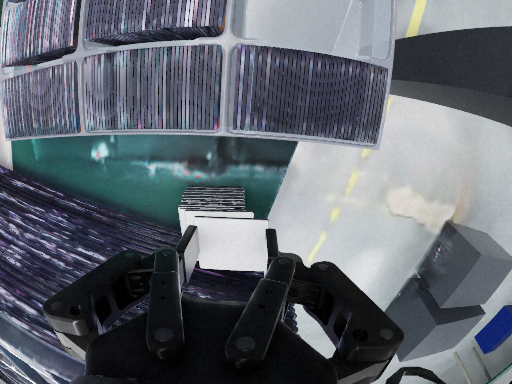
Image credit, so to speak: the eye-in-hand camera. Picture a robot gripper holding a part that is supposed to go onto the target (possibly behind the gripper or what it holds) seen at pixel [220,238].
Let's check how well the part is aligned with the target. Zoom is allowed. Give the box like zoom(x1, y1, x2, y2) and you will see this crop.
zoom(160, 170, 330, 340)
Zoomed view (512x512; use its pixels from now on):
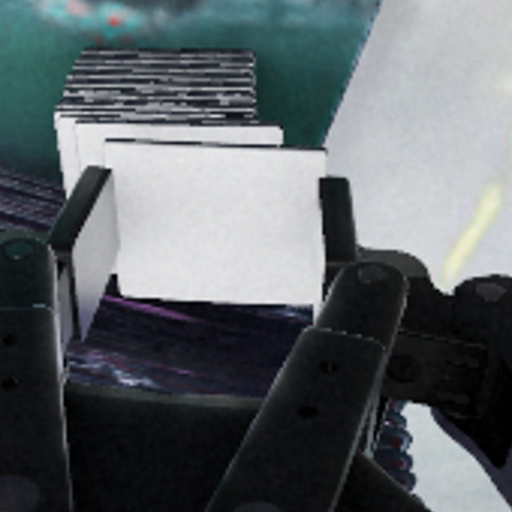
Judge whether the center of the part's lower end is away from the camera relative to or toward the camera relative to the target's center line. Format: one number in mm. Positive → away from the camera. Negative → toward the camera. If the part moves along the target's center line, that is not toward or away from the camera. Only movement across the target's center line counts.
-3.0
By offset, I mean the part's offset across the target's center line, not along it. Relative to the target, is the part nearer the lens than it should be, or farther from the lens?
Nearer
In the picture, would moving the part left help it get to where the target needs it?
Yes
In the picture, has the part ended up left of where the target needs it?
No
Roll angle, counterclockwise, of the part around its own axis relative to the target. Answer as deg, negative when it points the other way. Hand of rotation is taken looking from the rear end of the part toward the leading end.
-1
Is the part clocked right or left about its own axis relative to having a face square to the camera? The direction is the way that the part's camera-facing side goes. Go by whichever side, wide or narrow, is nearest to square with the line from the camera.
left
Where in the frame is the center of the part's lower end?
x=215, y=225
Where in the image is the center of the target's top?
x=181, y=206
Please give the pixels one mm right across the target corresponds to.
4.2
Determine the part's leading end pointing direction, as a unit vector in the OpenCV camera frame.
[0.00, -0.45, 0.89]
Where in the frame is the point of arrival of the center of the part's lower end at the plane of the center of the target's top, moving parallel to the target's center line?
x=218, y=202
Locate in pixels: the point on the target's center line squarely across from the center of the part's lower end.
x=177, y=229
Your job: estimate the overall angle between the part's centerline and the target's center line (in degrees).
2°
